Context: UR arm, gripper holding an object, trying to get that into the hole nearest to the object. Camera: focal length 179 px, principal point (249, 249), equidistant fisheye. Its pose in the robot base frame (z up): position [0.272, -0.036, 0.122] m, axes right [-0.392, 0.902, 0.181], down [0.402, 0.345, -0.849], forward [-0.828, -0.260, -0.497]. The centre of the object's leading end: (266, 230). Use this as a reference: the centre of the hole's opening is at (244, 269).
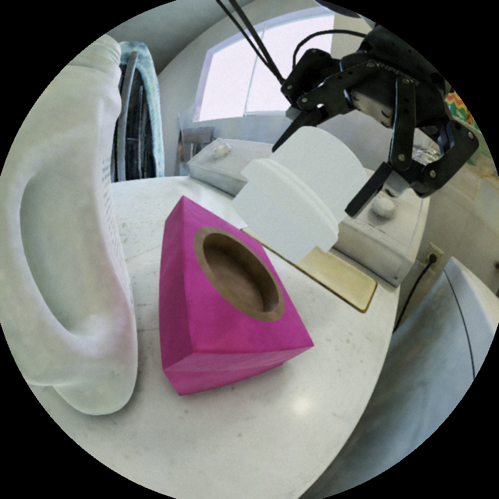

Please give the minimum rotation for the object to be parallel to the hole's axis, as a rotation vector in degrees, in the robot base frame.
[-2, 1, -1]

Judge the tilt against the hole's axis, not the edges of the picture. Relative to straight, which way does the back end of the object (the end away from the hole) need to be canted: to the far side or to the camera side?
Camera side

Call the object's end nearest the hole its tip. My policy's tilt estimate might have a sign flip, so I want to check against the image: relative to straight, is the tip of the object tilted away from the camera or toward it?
The tip is tilted toward the camera.

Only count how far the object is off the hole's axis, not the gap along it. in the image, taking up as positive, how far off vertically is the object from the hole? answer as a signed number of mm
+8 mm

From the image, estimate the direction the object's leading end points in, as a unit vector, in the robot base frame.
[0.29, -0.43, -0.86]

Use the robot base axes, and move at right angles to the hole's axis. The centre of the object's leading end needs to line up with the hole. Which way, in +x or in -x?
+x

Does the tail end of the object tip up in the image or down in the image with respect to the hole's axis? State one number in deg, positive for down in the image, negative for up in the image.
-2

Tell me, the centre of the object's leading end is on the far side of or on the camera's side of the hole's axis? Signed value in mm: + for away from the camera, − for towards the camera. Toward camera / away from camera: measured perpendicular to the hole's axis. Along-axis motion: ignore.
15

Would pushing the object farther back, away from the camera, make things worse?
Yes

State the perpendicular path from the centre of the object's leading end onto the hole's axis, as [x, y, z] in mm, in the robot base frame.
[14.8, 8.3, 0.0]
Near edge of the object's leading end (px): (257, 235)
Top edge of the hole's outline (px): (210, 233)
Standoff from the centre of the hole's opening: 23 mm
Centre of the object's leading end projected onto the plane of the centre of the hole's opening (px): (242, 253)
